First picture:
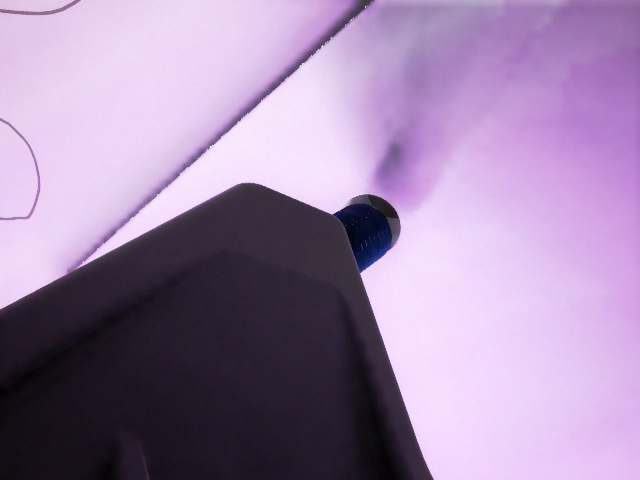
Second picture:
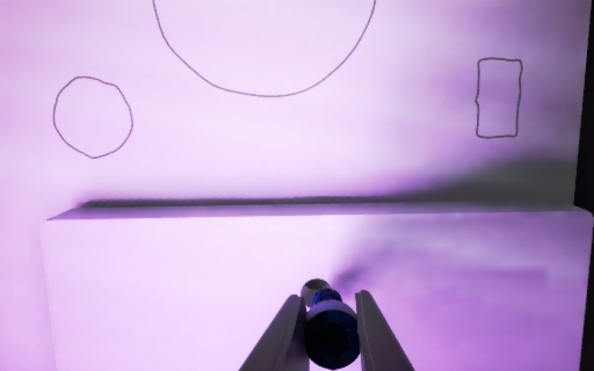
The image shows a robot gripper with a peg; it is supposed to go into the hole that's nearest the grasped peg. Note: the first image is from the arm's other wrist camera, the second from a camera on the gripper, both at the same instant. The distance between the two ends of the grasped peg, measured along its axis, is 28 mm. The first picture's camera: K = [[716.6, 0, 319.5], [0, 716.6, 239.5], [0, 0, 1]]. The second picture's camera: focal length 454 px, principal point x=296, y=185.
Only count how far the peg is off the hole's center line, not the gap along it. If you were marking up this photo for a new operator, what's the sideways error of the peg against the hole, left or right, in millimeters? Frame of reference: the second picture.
Right, 2 mm
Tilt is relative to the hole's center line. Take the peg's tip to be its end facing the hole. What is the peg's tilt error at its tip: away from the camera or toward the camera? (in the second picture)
The tip is off by 10° away from the camera.
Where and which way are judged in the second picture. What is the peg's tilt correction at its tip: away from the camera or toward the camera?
The tip needs 10° toward the camera.
